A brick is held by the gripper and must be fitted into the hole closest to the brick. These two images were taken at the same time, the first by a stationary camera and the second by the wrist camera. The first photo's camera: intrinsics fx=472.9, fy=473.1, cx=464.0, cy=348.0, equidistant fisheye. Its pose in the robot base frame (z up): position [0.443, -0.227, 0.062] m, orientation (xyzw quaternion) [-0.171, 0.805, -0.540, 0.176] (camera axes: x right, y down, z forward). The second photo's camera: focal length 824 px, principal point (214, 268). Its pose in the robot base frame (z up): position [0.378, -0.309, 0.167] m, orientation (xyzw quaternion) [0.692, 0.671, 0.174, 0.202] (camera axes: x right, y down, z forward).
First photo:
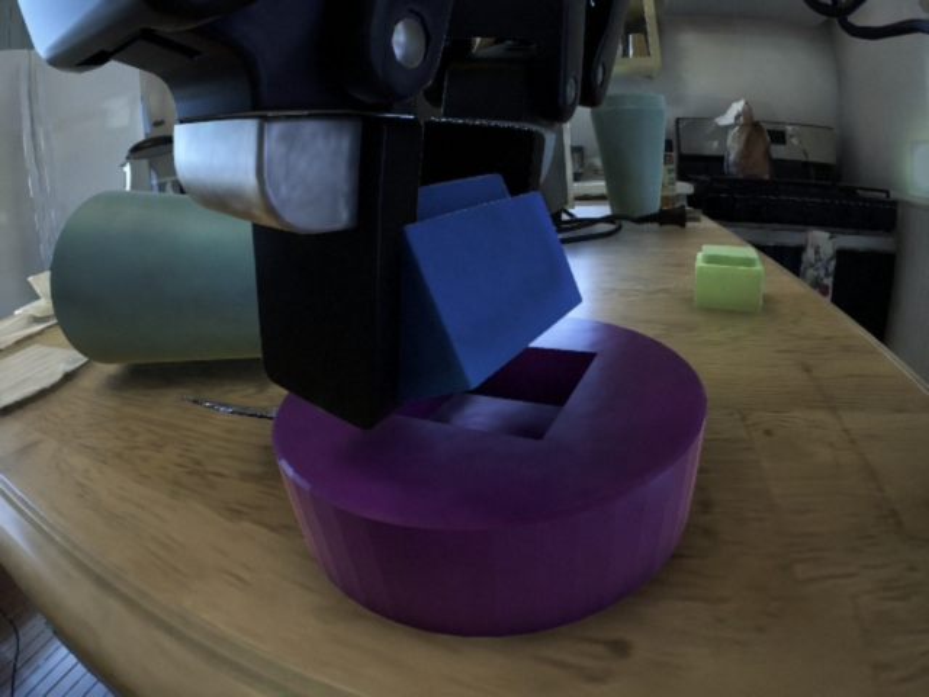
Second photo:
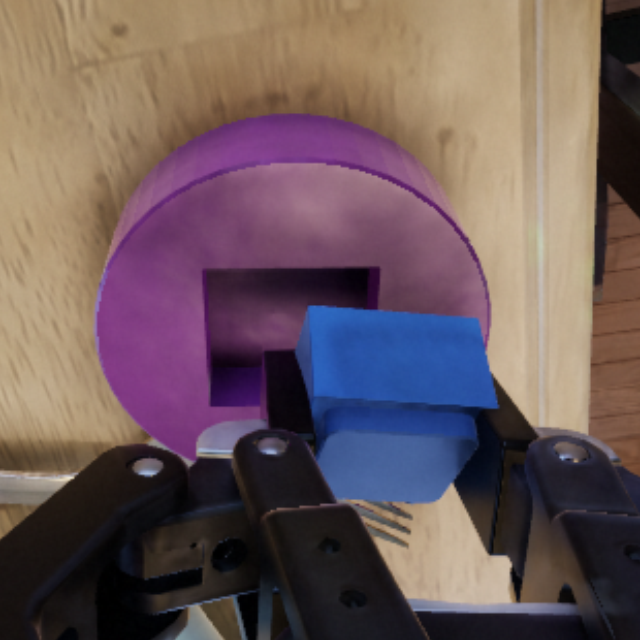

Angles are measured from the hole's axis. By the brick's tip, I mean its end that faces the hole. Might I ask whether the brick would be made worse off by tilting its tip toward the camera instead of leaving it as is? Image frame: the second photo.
Yes
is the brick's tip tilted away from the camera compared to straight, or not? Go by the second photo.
no
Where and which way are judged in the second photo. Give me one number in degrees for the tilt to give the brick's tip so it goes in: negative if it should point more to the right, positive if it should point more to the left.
+3°
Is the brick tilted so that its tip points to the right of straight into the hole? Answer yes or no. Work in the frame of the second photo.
yes
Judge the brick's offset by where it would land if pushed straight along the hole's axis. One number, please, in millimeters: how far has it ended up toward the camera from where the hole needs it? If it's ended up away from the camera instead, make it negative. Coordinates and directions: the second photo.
+0.8 mm
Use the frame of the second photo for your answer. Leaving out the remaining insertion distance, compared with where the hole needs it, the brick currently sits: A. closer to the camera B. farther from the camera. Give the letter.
A
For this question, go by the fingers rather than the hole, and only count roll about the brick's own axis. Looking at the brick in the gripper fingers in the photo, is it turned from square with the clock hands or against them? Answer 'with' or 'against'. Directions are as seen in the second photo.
with
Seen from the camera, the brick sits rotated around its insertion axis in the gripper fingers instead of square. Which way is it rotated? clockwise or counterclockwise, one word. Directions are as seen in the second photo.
clockwise
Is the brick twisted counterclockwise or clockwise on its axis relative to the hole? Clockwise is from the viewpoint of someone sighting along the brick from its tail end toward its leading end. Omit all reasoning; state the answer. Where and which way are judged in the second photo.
clockwise
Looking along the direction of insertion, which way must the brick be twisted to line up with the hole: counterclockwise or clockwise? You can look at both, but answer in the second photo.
counterclockwise
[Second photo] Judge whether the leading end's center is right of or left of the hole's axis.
right
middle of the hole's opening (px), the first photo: (485, 378)
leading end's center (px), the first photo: (454, 357)
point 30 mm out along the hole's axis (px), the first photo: (470, 222)
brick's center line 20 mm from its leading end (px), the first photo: (403, 238)
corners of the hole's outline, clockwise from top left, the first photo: (355, 406), (450, 339), (598, 352), (543, 440)
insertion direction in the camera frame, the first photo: [0.10, 0.93, 0.35]
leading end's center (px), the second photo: (373, 358)
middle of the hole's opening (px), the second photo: (290, 340)
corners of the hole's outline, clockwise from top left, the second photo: (201, 269), (380, 265), (370, 405), (209, 407)
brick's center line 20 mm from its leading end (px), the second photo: (385, 450)
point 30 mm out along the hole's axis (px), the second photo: (298, 437)
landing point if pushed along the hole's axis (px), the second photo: (366, 326)
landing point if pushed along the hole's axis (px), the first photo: (461, 419)
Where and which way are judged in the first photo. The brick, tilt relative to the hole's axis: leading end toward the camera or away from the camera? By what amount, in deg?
toward, 10 degrees
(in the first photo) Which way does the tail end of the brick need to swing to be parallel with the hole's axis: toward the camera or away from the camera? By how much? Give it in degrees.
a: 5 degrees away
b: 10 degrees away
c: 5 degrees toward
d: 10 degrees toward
d
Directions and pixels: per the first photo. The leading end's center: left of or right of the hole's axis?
left
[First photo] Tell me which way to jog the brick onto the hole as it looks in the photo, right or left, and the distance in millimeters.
Right, 4.9 millimeters
